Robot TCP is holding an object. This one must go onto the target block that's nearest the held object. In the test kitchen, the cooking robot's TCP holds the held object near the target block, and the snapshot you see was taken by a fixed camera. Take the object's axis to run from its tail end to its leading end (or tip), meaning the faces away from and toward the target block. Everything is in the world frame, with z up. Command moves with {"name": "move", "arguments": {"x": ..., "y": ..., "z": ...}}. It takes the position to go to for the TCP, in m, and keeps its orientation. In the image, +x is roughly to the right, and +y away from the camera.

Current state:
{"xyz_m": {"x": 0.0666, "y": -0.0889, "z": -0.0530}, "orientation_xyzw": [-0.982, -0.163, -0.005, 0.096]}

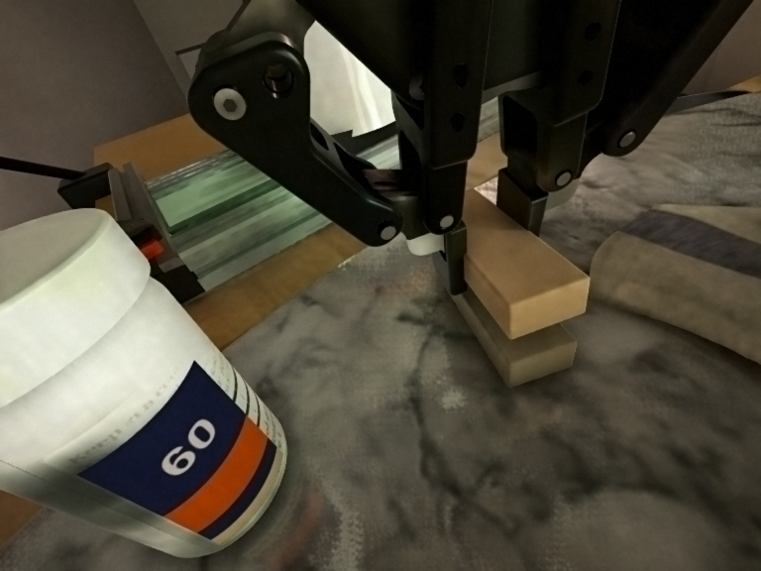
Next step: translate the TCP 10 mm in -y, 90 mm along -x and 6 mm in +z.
{"name": "move", "arguments": {"x": -0.0234, "y": -0.0989, "z": -0.0470}}
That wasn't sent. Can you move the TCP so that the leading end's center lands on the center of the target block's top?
{"name": "move", "arguments": {"x": 0.0669, "y": -0.0884, "z": -0.0652}}
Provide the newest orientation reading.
[-0.982, -0.163, -0.005, 0.096]
